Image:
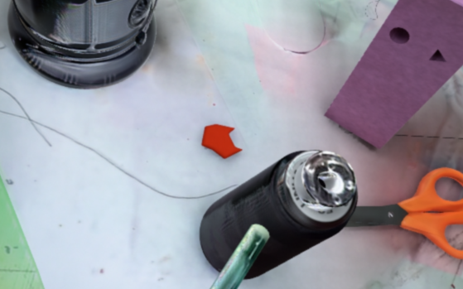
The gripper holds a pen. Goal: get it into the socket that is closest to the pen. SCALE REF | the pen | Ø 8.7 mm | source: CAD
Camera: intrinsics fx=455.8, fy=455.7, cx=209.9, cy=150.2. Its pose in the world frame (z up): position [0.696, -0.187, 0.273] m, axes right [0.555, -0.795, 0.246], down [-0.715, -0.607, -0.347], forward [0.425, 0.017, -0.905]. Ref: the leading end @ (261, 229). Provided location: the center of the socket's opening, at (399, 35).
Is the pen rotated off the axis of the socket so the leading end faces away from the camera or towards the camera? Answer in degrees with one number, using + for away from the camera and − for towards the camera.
1
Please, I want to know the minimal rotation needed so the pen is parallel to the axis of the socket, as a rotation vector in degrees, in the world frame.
[0, -1, 0]
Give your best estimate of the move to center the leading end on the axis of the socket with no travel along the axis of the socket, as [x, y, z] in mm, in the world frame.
[0.0, -6.1, -0.4]
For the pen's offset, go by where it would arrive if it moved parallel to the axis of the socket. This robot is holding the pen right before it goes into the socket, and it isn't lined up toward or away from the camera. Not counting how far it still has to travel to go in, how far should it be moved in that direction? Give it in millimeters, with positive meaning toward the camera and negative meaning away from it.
-1.6 mm
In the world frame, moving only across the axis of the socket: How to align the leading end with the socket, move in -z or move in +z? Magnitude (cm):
-z, 0.04 cm
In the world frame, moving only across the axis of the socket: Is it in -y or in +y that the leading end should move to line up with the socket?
-y
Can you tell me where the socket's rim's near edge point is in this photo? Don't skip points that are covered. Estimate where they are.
(403, 28)
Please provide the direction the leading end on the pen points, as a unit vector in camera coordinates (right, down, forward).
[0.55, -0.71, 0.45]
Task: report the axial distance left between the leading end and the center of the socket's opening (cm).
13.69 cm
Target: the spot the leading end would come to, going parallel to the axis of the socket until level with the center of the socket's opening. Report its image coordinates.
(390, 28)
